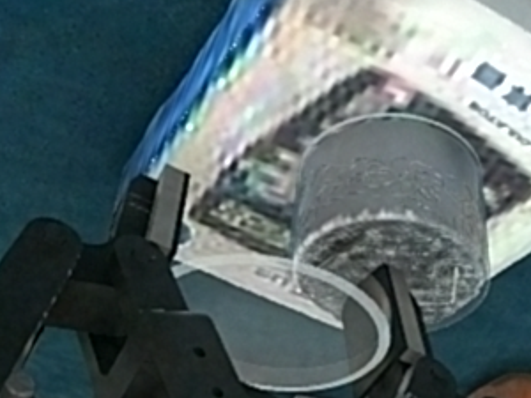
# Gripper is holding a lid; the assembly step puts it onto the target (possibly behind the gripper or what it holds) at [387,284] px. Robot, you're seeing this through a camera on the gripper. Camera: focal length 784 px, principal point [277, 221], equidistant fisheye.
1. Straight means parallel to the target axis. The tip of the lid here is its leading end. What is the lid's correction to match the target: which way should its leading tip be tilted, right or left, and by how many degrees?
Left, 1.8 degrees
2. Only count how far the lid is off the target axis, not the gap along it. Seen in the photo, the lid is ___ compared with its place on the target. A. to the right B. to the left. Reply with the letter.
B
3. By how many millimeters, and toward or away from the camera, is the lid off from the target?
19.4 mm toward the camera.
